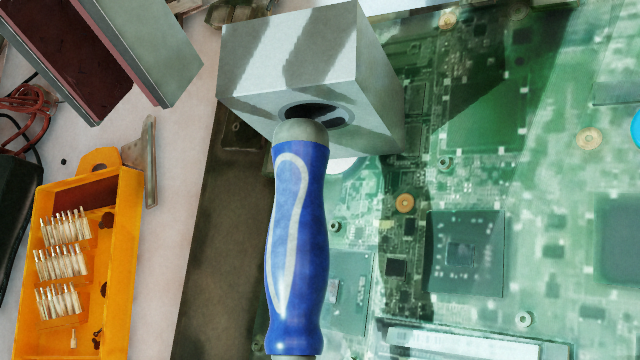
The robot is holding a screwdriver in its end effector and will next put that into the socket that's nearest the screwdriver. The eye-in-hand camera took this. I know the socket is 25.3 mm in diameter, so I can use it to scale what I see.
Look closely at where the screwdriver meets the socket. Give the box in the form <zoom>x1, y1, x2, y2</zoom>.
<zoom>160, 50, 440, 330</zoom>
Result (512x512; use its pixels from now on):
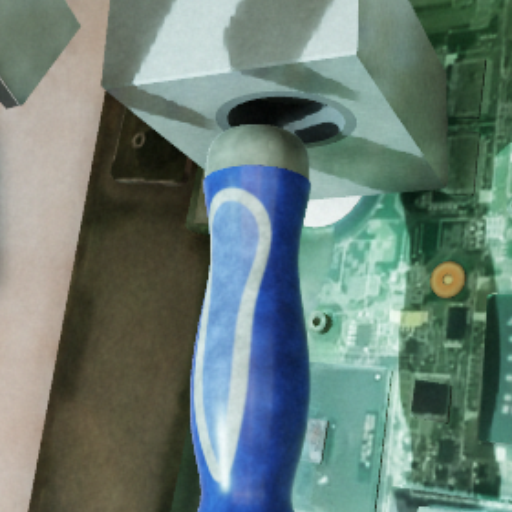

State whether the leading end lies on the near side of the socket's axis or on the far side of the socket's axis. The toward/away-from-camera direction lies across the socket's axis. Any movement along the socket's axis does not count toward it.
far side
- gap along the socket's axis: 0.9 mm
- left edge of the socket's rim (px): (227, 118)
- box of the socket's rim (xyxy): [227, 96, 344, 144]
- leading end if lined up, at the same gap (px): (285, 125)
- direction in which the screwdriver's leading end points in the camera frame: [0.02, -0.95, 0.30]

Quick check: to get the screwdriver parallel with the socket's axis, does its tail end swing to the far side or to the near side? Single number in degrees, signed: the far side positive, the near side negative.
0.4

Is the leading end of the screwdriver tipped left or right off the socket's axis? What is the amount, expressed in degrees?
left, 1.1°

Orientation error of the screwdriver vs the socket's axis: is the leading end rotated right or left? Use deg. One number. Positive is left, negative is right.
1.1
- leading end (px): (259, 132)
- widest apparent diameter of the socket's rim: 117 px
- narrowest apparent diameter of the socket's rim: 47 px
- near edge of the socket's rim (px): (288, 96)
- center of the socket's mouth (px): (286, 121)
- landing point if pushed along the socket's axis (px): (259, 129)
